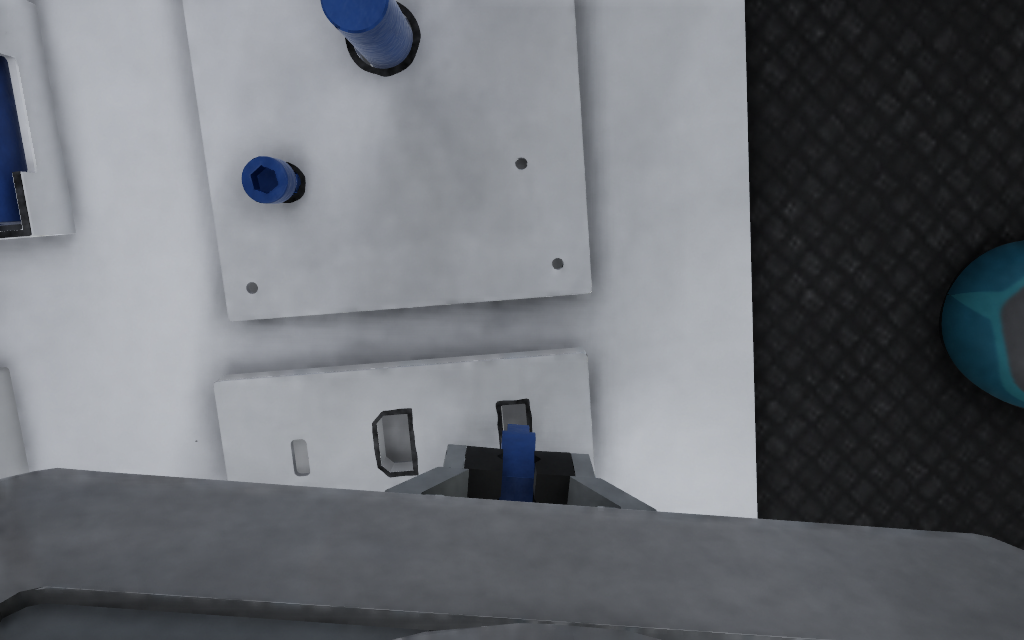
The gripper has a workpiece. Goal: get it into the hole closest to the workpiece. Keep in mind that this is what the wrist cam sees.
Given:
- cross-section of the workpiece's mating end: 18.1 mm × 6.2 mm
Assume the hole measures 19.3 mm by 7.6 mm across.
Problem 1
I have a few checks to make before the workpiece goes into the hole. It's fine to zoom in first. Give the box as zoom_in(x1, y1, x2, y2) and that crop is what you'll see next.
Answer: zoom_in(470, 370, 610, 510)
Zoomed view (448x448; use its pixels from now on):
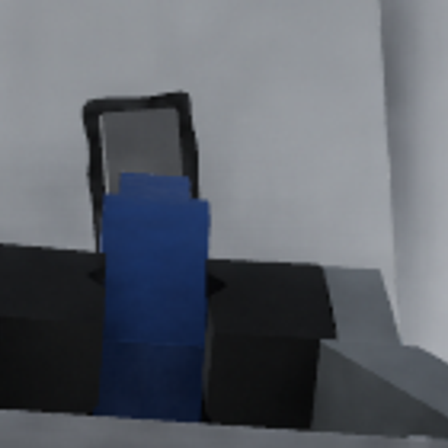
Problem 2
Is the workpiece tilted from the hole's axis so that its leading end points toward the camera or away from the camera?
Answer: toward
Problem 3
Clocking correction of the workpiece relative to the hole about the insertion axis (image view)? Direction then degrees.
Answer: CCW 8 deg
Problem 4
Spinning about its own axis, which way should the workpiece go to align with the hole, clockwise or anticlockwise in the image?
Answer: It should go anticlockwise.
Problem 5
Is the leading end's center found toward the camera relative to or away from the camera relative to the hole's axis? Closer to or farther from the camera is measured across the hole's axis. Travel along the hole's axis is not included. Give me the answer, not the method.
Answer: away
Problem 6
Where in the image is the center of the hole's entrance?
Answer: x=145, y=208
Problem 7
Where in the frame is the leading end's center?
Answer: x=147, y=268
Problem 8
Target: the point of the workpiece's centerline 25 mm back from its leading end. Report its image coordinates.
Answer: x=147, y=397
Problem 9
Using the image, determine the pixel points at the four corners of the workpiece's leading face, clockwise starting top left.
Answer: x=120, y=171, x=189, y=176, x=174, y=364, x=106, y=359
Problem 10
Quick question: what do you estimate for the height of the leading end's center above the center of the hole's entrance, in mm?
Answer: 12 mm
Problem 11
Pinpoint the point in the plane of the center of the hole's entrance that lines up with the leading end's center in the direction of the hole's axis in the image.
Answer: x=146, y=224
